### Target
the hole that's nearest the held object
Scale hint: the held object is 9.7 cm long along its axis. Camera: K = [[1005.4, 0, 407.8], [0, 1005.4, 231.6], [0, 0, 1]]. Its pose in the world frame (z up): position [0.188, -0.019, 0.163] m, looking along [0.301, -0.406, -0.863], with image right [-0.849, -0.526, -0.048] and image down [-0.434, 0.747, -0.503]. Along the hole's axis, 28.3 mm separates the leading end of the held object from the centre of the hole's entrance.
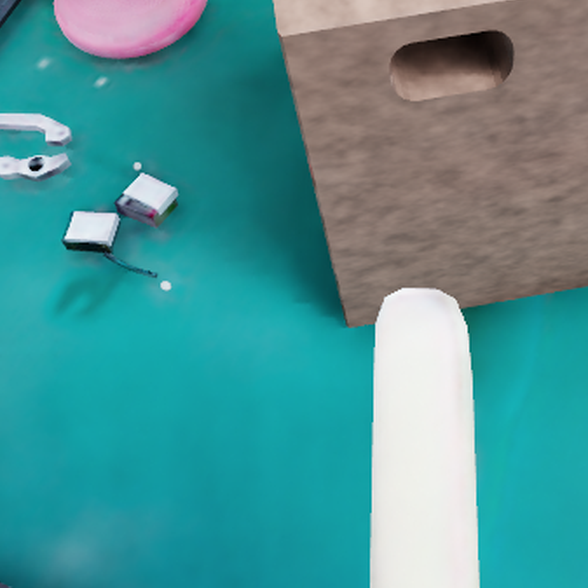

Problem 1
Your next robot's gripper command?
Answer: Swing the held object's back end 11° right and 9° towards the camera, pivoting on its leading end. Shift the held object 9.2 mm right. Then guide it straight in.
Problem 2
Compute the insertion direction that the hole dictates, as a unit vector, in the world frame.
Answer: [0.66, -0.75, 0.00]
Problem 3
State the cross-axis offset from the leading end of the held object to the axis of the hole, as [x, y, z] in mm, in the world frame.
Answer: [-6.8, -6.0, 2.0]
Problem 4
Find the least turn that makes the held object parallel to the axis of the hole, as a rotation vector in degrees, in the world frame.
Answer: [8, 7, 10]
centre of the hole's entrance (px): [452, 66]
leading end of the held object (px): [420, 291]
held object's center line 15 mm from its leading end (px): [420, 431]
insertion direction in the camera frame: [-0.17, -0.85, 0.50]
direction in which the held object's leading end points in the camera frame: [0.00, -0.94, 0.34]
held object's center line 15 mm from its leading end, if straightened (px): [446, 422]
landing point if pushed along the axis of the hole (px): [379, 89]
